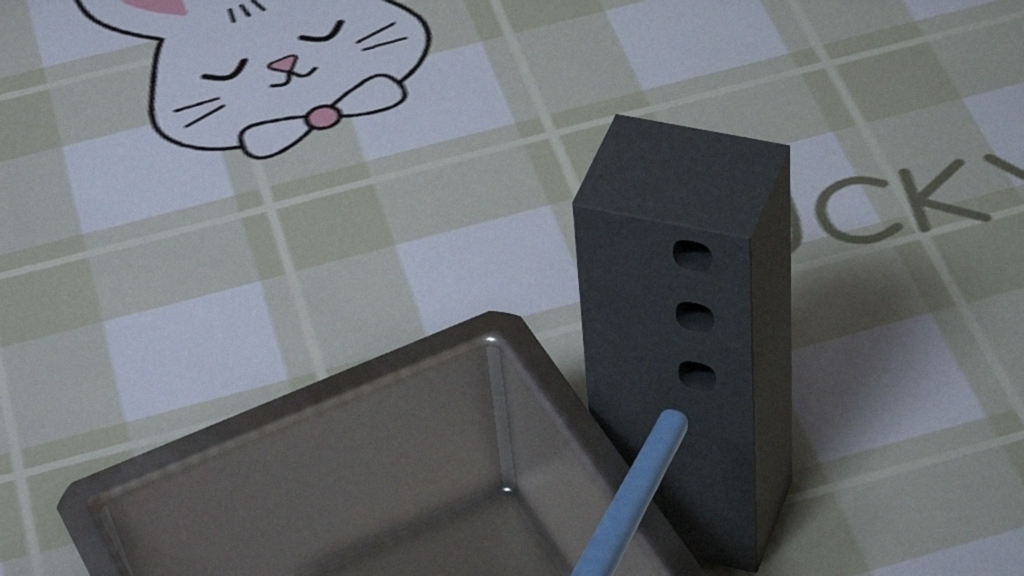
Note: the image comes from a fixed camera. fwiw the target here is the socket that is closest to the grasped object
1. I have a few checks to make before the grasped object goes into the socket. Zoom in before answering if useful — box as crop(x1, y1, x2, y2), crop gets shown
crop(600, 220, 920, 540)
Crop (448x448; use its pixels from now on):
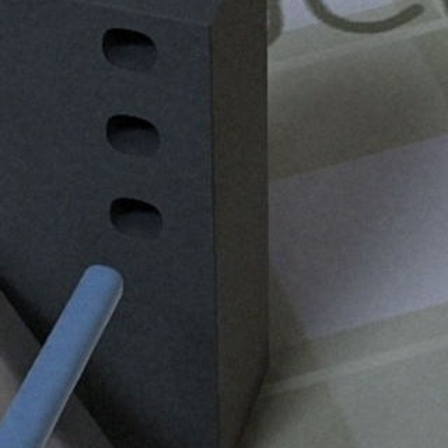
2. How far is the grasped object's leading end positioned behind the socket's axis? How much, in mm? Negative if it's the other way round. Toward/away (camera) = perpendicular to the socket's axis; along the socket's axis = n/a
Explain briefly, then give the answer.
Leading end at (107, 276), socket at (133, 136)
Gap along the axis ≈ 24.1 mm
Pushed straight in, it lands at (164, 140)
Its miss has a component of 8.0 px toward the viewer
Scale that way ≈ 5.3 px/mm
Offset = 8.0 / 5.3 = 1.5 mm
So: -1.5
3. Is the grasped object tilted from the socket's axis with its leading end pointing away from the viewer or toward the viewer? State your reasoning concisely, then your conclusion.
Leading end at (107, 276)
20 mm back along its center line: (48, 385)
If it were straight, that would be at (56, 395)
The difference has a component of 6.0 px toward the viewer
At about 5.21 px/mm, that's 6.0 / 5.21 = 1.2 mm
Its back end leans asin(1.2 / 20) = 3° that way, so its leading end points away from the viewer
So: Away
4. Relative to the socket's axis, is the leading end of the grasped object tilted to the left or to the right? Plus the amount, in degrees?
4° right
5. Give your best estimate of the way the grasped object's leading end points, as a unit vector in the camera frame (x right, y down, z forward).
[0.38, -0.61, 0.69]
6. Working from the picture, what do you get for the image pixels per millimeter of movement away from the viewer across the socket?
5.3
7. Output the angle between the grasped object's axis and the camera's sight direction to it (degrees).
47
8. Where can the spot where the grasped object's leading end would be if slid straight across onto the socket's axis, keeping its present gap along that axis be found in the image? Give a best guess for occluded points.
(74, 271)
